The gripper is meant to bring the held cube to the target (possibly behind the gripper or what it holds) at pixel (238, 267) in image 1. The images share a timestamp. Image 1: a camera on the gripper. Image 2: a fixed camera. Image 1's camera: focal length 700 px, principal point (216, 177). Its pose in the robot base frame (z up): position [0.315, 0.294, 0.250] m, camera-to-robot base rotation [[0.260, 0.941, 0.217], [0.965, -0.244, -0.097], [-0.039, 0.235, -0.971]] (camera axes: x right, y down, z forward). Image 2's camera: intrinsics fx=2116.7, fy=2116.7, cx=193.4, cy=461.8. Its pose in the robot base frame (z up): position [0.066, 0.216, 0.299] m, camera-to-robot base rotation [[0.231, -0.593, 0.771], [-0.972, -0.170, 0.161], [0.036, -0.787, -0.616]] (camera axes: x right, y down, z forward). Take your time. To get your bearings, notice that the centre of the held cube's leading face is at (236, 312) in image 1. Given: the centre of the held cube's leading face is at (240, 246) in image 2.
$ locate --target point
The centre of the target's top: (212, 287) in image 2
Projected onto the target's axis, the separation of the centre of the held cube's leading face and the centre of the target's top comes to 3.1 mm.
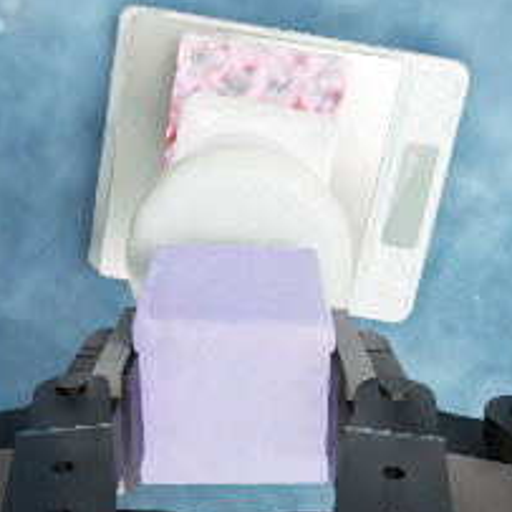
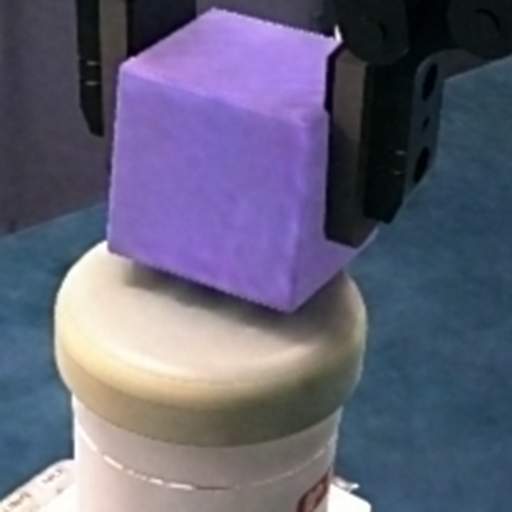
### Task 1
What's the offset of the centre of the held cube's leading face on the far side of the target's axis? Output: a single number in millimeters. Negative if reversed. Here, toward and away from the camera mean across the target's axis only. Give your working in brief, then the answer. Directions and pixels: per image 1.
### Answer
Image 1: leading end at (236, 312), target at (238, 267)
Image 2: leading end at (240, 246), target at (212, 287)
Let g be the gap along the axis, d the offset away from image 1's camera, and s the offset to the right in image 1
s ≈ -0.1 mm
In image 1 it looks 10.4 mm out along the axis: 0.36 g + 0.93 d = 10.4
In image 2 it looks 7.4 mm out along the axis: 0.84 g + 0.49 d + 0.25 s = 7.4
Solving: g = 3.0 mm, d = 10.0 mm
=> 10.0

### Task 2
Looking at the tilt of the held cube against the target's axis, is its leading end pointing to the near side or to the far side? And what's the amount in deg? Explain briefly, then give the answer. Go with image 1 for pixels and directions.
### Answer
Leading end at (236, 312)
30 mm back along its center line: (235, 392)
If it were straight, that would be at (234, 377)
The difference has a component of 15.3 px to the far side
At about 4.66 px/mm, that's 15.3 / 4.66 = 3.3 mm
Its rear end leans asin(3.3 / 30) = 6° that way, so its leading end points to the near side
=> 6° to the near side
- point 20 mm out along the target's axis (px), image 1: (237, 302)
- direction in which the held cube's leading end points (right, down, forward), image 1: [0.04, -0.34, 0.94]
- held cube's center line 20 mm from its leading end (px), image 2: (251, 143)
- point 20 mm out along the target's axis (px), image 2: (217, 188)
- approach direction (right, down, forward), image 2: [-0.04, 0.79, 0.62]
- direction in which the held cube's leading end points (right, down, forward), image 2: [-0.09, 0.84, 0.54]
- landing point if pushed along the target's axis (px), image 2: (239, 261)
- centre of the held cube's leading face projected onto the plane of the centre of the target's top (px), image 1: (236, 306)

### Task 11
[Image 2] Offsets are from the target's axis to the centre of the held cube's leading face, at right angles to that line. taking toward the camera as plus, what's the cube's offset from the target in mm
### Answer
-8.8 mm

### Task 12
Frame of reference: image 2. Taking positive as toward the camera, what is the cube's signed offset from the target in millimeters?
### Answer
-8.8 mm
